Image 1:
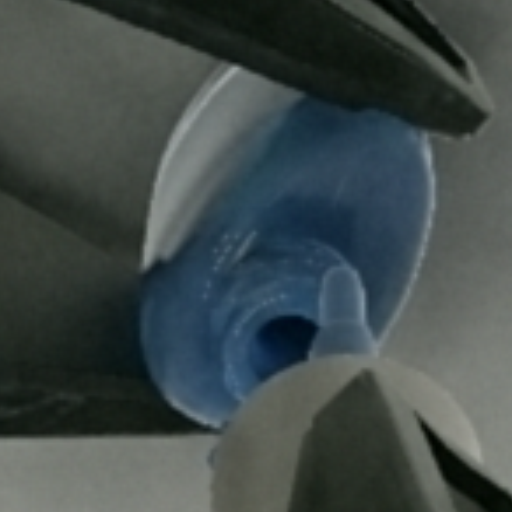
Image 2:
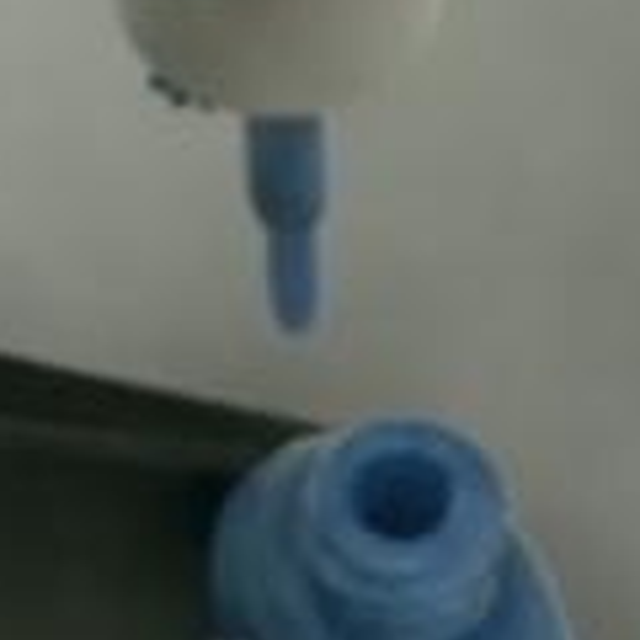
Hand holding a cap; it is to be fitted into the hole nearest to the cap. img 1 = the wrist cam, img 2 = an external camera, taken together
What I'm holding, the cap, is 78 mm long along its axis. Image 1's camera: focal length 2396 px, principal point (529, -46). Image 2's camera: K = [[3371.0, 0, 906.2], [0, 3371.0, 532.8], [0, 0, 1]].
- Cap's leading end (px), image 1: (341, 275)
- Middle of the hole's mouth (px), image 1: (290, 353)
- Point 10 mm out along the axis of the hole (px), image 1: (290, 406)
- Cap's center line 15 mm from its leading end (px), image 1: (343, 354)
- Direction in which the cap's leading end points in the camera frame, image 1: [-0.09, -0.23, 0.97]
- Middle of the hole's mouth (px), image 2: (401, 494)
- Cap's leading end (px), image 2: (296, 327)
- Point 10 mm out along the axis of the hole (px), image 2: (402, 412)
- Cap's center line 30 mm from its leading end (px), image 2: (280, 33)
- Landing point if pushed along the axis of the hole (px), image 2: (298, 385)
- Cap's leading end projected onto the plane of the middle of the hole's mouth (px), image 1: (339, 243)

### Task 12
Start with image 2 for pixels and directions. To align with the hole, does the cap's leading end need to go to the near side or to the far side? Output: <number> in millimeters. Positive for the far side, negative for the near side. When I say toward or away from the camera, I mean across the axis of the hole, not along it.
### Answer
-8

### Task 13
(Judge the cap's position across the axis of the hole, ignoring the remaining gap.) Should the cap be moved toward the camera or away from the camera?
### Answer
toward the camera

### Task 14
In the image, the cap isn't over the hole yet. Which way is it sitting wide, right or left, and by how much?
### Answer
Left, 6 mm

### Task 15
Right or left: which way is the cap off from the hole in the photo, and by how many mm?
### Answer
Left, 6 mm

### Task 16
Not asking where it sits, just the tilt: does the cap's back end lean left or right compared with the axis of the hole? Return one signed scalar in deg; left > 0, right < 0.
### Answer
0.4

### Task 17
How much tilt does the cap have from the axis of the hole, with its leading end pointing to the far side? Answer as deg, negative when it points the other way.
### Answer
0.5
